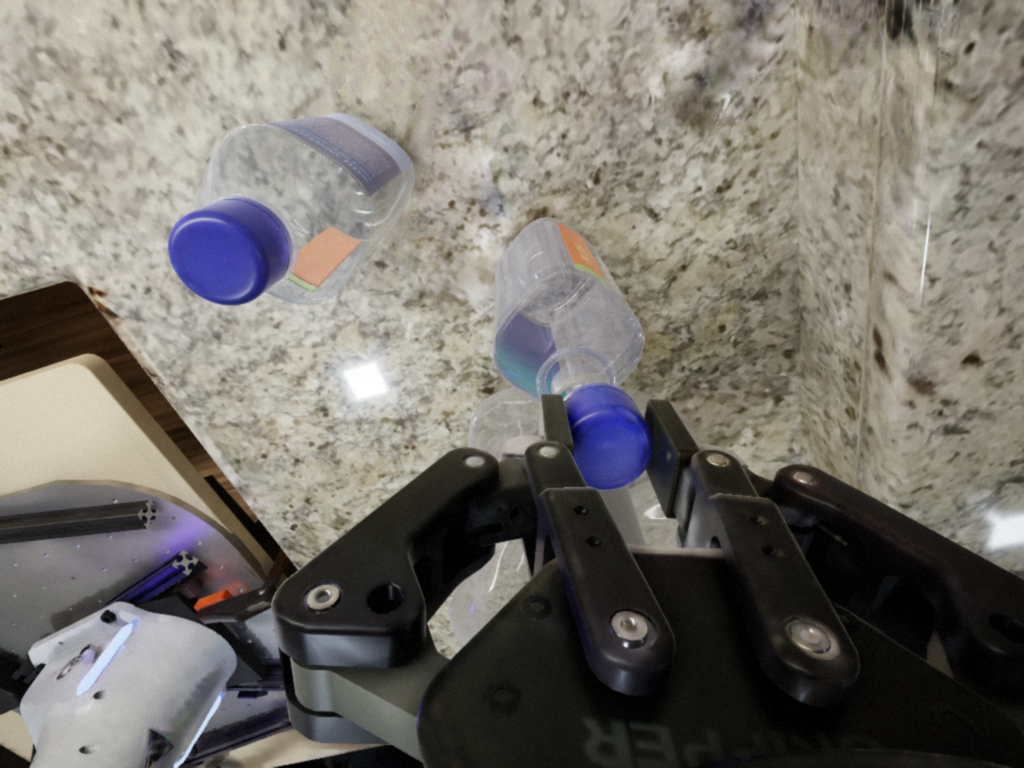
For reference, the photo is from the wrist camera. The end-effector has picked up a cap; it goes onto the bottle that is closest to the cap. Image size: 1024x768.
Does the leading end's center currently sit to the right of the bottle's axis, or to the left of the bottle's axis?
right
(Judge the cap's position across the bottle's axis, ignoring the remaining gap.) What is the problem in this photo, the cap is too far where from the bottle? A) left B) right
B
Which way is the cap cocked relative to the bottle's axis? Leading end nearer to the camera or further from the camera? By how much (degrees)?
further, 12 degrees
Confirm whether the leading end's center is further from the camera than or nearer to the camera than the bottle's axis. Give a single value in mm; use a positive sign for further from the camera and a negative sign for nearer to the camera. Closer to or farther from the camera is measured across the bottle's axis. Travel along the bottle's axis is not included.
-0.1
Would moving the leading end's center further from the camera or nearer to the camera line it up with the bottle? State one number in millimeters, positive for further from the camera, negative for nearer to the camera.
0.1
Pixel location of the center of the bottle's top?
(583, 408)
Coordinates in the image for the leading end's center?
(596, 423)
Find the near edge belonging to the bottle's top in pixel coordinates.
(575, 380)
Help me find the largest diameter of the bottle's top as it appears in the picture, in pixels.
68 px
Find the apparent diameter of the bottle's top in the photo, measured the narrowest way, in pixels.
55 px
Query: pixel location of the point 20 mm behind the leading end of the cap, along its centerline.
(605, 447)
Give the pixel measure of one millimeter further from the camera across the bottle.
2.2
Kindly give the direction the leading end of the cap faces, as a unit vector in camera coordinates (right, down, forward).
[0.01, -0.30, 0.95]
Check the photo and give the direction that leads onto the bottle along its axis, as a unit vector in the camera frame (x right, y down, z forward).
[-0.02, -0.50, 0.86]
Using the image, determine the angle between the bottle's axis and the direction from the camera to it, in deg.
34 degrees
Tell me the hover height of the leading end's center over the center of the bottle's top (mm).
11.7 mm
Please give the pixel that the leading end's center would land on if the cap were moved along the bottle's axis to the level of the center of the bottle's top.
(591, 405)
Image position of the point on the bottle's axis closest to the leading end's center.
(587, 426)
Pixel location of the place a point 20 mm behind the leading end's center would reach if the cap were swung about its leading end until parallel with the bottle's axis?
(606, 459)
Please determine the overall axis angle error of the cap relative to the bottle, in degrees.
13 degrees
